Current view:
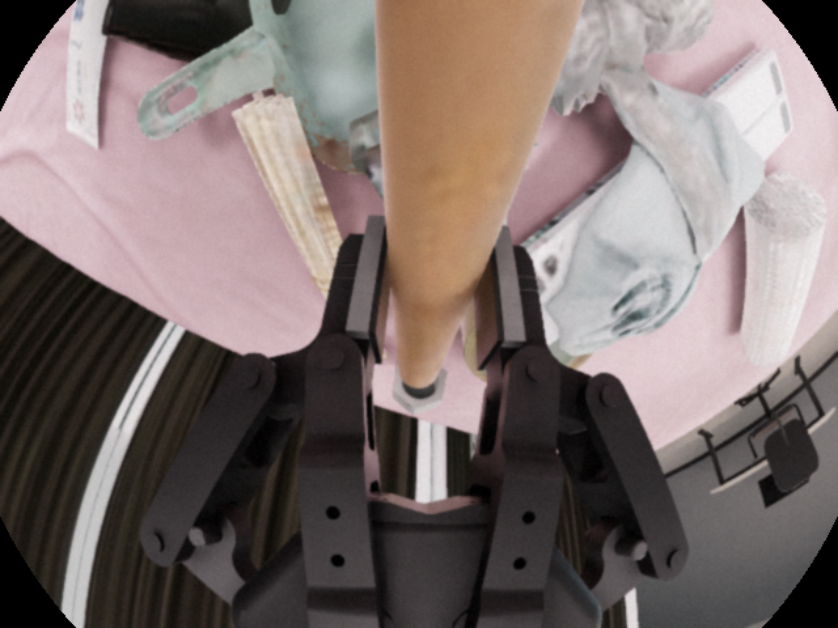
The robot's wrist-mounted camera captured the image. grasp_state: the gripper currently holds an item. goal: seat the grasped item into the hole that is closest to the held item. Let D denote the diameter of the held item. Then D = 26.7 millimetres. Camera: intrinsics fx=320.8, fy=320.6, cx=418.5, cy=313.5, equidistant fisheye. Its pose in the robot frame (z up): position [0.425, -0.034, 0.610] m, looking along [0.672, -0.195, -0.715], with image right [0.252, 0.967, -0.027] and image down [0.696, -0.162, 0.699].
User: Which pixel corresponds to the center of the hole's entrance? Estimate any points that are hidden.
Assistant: [420, 380]
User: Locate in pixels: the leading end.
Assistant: [418, 369]
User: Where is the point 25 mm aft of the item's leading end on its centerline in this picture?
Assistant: [419, 360]
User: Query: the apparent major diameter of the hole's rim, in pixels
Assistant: 37
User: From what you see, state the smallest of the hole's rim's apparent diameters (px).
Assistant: 35
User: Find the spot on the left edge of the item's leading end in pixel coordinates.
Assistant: [398, 368]
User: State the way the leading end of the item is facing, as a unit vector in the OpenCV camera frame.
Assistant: [-0.04, 0.39, 0.92]
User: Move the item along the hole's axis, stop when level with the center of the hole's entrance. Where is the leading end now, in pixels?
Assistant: [416, 377]
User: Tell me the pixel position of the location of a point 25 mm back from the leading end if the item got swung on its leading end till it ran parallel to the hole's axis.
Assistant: [420, 357]
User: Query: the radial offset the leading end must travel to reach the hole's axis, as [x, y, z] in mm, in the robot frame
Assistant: [1.6, 2.4, 2.1]
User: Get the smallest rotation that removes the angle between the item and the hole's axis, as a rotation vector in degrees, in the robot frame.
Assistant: [-1, -3, -1]
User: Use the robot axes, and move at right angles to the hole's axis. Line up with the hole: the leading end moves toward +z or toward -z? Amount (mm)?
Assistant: 2.1 mm +z
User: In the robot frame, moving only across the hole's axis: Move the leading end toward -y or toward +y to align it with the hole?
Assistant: +y
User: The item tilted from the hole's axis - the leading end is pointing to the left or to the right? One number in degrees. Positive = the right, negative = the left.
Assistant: 1
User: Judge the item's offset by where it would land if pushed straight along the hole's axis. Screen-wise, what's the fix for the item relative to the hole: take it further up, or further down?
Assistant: Take it further down on the screen.
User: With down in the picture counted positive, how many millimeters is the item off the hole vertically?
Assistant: -2.4 mm
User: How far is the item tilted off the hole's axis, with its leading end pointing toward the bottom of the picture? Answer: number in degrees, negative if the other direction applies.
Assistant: -3
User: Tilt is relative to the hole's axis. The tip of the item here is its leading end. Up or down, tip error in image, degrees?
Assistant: Up 3°
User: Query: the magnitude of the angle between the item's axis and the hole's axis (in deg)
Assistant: 3
